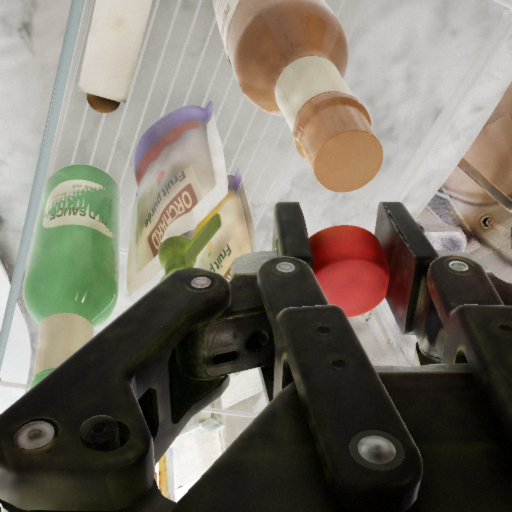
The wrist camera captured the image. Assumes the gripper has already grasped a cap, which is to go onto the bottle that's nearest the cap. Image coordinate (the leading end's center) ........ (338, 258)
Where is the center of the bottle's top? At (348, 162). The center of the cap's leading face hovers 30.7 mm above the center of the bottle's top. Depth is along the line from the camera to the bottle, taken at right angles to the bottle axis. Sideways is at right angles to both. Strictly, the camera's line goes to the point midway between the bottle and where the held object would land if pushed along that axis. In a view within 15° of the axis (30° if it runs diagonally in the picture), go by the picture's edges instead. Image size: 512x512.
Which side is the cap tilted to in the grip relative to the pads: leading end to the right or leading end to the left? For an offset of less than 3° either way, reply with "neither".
neither
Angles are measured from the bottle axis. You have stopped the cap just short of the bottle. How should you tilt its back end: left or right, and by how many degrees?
Right, 8°
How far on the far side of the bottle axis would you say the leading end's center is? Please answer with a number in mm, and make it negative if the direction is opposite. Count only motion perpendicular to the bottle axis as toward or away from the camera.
6.9
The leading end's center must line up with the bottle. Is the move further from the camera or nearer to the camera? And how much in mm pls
6.9 mm nearer
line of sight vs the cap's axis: 45°
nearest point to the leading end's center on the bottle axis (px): (378, 220)
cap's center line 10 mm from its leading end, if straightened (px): (348, 281)
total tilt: 8°
